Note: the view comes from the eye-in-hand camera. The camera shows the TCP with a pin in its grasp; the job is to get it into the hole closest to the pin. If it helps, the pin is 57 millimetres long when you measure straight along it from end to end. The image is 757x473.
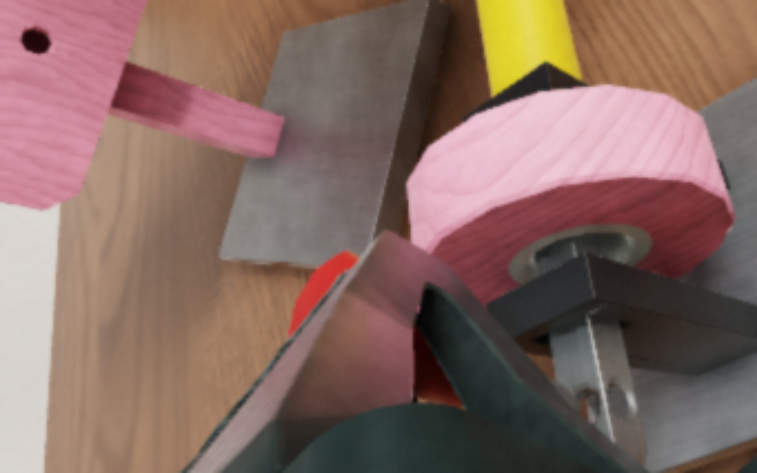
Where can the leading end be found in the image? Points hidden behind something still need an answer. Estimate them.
[576, 408]

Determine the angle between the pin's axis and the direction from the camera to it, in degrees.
45°

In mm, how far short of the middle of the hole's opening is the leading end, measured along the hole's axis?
2.7 mm

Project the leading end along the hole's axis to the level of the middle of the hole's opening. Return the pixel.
[585, 408]

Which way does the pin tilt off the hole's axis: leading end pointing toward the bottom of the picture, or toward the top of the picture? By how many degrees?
down, 13°

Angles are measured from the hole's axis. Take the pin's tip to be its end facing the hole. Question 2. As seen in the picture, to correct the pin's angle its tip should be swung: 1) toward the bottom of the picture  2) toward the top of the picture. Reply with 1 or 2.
2

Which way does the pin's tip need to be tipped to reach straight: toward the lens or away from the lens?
Away from the lens, by 4°.

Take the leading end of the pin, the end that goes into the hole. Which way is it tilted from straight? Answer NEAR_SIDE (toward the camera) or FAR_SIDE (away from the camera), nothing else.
NEAR_SIDE

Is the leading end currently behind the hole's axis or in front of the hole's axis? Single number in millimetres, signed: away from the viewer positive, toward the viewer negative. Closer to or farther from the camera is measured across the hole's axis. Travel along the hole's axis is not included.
-0.7
